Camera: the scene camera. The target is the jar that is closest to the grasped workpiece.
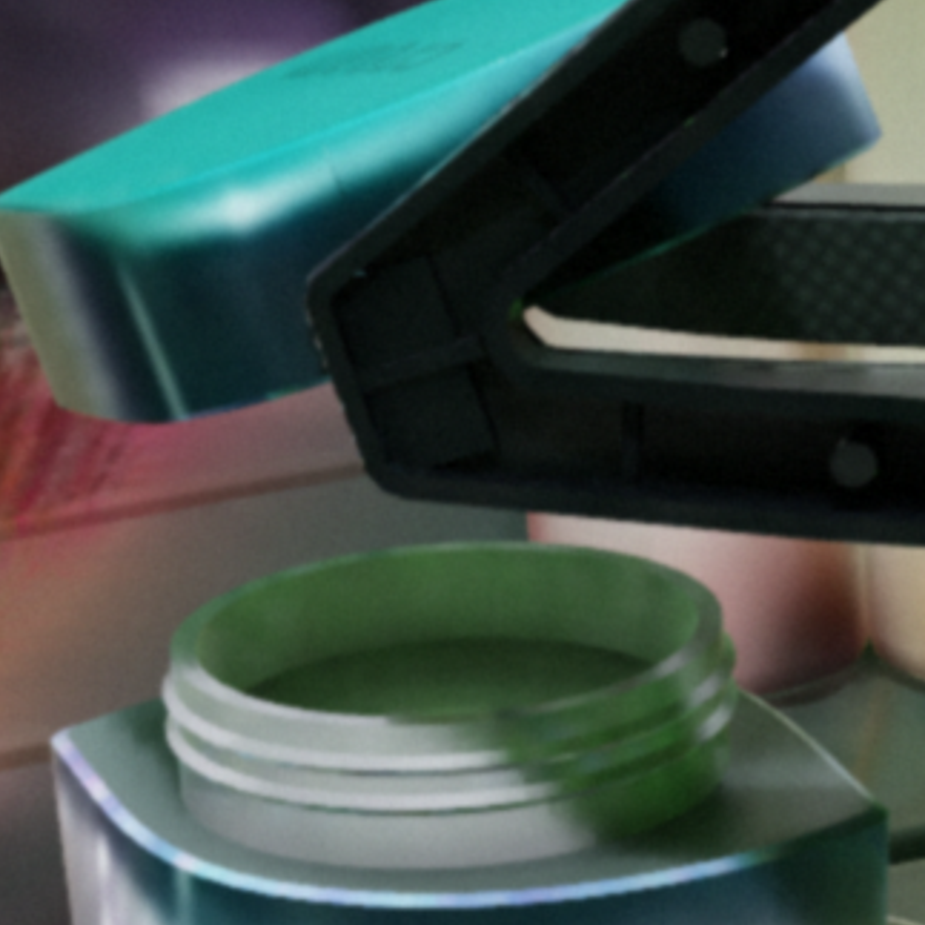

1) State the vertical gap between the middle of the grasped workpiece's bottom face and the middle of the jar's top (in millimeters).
24.6 mm

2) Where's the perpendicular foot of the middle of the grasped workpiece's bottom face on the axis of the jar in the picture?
[420, 264]

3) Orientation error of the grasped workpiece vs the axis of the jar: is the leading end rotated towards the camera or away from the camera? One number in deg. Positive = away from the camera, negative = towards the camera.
-8.6

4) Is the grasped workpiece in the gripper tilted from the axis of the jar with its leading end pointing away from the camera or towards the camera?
Towards

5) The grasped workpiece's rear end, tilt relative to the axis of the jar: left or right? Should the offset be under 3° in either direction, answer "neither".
Left

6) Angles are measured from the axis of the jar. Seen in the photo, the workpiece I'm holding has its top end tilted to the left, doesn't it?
Yes

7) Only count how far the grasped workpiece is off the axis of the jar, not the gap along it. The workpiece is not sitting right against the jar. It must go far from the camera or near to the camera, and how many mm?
Far from the camera, by 4.3 mm.

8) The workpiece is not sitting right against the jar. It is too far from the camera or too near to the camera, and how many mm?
Too near to the camera, by 4.3 mm.

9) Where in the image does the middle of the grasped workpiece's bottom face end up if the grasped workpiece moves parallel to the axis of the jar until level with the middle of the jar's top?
[483, 650]

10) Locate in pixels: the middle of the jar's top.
[445, 630]

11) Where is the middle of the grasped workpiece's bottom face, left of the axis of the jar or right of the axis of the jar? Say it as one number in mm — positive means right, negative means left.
2.3

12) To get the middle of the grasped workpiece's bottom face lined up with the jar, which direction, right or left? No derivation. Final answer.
Left

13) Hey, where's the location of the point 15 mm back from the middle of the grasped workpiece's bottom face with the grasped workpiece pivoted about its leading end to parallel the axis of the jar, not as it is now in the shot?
[442, 48]

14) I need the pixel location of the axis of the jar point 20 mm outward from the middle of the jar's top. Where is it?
[424, 333]

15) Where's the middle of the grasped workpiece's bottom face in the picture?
[458, 280]

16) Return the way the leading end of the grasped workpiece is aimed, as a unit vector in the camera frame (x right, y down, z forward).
[0.38, 0.91, 0.15]

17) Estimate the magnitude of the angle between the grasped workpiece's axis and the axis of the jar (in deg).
19.8°
